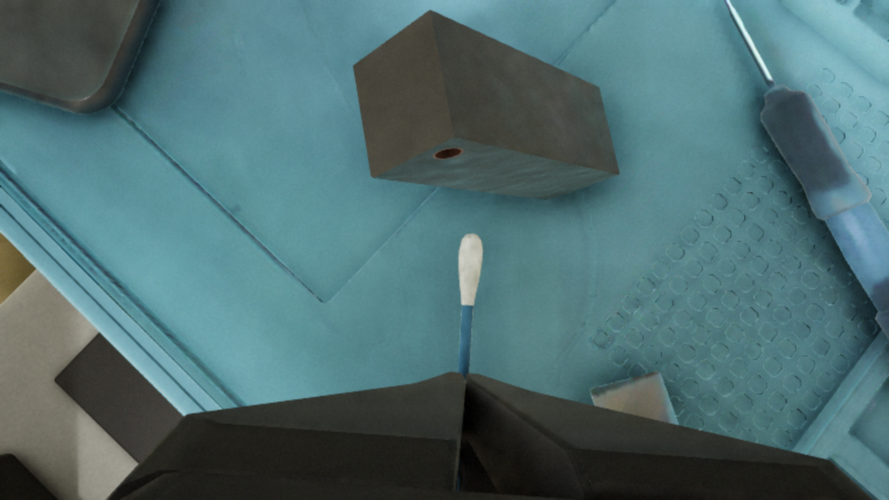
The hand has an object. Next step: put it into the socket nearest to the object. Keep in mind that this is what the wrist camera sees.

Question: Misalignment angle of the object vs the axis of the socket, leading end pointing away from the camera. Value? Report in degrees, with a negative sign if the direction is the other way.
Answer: 1.6
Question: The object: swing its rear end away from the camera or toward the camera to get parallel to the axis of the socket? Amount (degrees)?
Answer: away, 1.6°
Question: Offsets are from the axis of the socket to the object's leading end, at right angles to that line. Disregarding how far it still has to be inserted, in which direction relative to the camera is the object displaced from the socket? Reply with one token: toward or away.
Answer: away
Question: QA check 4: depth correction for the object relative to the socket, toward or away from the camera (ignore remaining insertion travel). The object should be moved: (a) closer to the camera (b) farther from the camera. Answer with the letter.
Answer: a
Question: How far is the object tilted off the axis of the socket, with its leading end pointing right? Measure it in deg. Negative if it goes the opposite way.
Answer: 14.1
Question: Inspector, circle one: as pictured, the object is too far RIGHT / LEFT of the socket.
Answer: Right
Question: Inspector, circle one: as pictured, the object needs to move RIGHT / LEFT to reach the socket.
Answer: Left
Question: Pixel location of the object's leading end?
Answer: [472, 233]
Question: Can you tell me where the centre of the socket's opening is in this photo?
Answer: [448, 153]
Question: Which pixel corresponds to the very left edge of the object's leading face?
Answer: [462, 232]
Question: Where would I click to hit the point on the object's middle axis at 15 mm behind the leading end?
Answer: [467, 308]
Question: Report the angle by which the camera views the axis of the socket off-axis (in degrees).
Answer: 71.3°
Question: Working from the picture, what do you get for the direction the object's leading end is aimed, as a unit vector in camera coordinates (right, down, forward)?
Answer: [0.07, -0.98, 0.17]
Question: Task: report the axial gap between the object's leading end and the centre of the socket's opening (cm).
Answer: 1.67 cm
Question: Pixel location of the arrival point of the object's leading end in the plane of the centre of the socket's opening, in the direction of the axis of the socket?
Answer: [457, 155]
